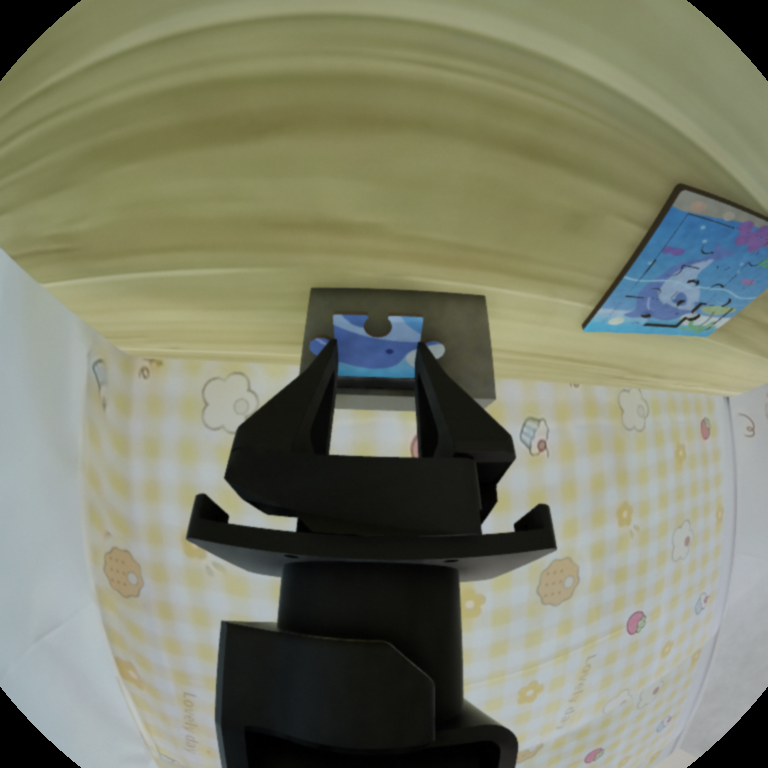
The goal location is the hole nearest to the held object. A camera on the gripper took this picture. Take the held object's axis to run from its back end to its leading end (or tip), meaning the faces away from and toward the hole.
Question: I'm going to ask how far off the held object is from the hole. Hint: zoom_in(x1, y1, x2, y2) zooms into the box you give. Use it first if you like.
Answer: zoom_in(220, 240, 450, 470)
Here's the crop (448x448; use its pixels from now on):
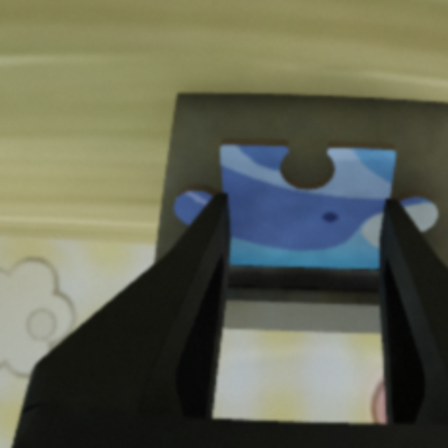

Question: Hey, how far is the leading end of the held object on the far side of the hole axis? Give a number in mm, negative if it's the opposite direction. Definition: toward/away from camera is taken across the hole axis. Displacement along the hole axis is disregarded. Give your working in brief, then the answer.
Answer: Leading end at (304, 263), hole at (316, 279)
Gap along the axis ≈ 7.8 mm
Pushed straight in, it lands at (304, 273)
Its miss has a component of 5.7 px away from the camera
Scale that way ≈ 3.41 px/mm
Offset = 5.7 / 3.41 = 1.7 mm
Answer: 1.7

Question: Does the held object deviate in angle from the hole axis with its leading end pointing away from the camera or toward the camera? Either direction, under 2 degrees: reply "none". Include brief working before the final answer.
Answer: If it were straight, the held object would be seen about 20° from end-on
It's seen about 43° from end-on
Its back end leans 43 - 20 = 23° away from the camera, so its leading end points toward the camera
Answer: Toward

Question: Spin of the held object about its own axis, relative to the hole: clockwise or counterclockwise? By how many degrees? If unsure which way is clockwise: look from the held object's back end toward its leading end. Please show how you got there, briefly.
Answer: Across its leading end, its midline runs from (230, 261) to (378, 265)
Matched to the hole, that would run from (230, 261) to (378, 266)
So it's rolled about 0°
Answer: 0 degrees
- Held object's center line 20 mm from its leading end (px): (306, 207)
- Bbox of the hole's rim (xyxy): [194, 264, 437, 294]
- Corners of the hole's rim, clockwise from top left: (196, 264), (436, 272), (437, 294), (194, 286)
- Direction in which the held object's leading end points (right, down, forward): [-0.04, 0.67, 0.75]
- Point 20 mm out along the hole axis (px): (318, 254)
